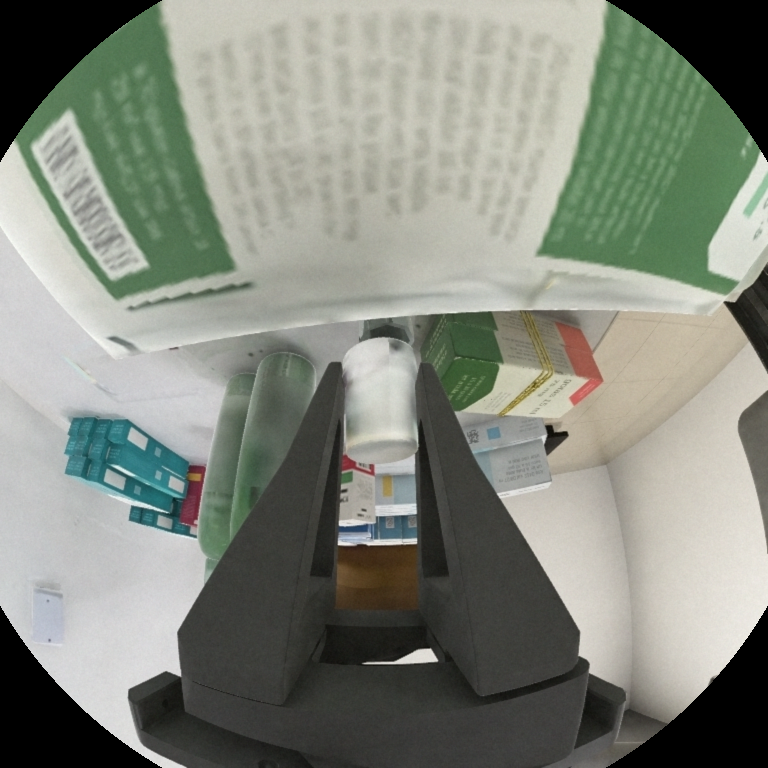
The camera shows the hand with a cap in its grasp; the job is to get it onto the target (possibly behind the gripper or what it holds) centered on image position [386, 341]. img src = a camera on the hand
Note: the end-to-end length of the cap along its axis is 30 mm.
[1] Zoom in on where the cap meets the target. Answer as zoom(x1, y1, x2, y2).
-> zoom(310, 300, 500, 490)
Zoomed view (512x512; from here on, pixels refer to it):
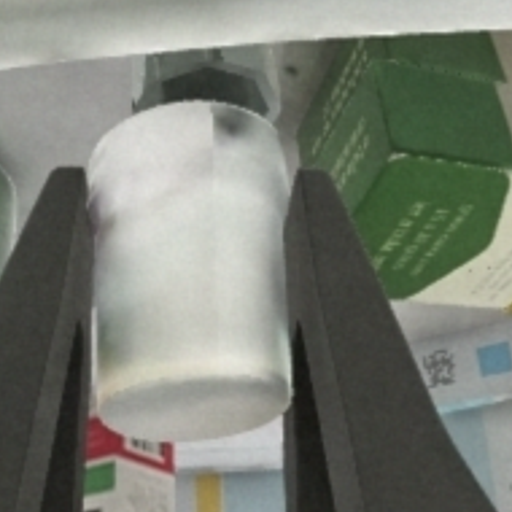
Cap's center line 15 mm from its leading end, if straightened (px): (188, 278)
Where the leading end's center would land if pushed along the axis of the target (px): (184, 113)
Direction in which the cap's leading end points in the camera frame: [-0.03, -0.83, 0.56]
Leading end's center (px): (185, 161)
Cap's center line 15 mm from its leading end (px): (188, 277)
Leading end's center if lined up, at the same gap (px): (209, 159)
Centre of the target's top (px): (207, 111)

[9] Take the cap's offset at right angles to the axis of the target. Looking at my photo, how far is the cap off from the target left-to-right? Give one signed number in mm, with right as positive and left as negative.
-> -2.7 mm

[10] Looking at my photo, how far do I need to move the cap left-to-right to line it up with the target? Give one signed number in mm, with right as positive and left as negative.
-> +2.7 mm

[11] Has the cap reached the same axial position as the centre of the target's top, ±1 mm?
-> No

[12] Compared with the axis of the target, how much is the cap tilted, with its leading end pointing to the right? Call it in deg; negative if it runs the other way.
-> 0

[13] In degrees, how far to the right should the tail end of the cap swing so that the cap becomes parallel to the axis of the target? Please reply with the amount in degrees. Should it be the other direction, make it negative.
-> 0
